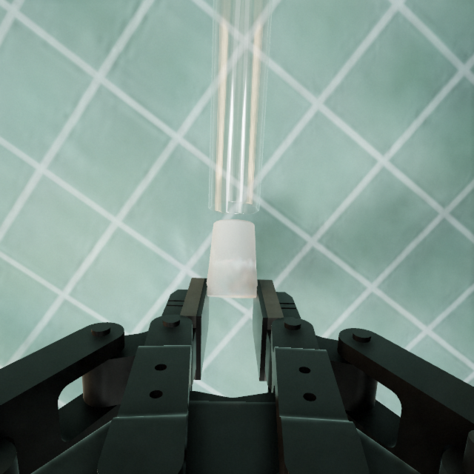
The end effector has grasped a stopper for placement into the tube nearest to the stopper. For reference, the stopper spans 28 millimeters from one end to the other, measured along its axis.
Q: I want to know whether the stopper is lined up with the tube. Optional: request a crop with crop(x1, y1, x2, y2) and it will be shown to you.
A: crop(140, 170, 300, 330)
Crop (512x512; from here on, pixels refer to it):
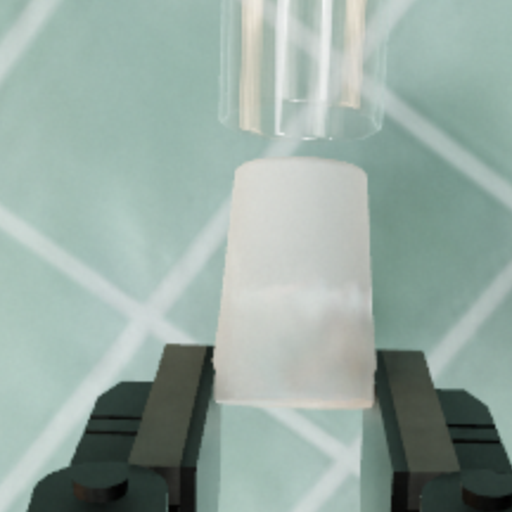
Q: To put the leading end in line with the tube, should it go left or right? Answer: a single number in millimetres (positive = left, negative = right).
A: 0
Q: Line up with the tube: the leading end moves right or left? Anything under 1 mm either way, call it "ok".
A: ok
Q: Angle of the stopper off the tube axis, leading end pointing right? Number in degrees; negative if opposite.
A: -1
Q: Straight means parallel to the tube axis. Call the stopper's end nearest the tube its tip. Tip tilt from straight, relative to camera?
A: 29° away from the camera.
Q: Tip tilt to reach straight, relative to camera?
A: 29° toward the camera.
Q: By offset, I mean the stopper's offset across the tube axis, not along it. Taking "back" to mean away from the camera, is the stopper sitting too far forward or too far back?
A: too far forward
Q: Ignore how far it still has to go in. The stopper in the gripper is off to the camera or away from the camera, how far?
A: To the camera, 3 mm.
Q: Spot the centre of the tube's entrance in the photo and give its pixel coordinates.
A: (300, 122)
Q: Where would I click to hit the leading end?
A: (301, 170)
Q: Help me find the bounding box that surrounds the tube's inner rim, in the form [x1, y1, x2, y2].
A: [226, 104, 375, 141]
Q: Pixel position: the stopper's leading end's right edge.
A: (367, 172)
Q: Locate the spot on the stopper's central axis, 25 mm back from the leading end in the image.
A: (294, 378)
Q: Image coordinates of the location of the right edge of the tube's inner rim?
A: (375, 125)
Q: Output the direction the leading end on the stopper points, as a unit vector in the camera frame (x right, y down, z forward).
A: [0.03, -0.98, 0.19]
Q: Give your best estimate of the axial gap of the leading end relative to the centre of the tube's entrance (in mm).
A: 5 mm
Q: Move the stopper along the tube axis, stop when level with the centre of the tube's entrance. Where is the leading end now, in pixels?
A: (303, 128)
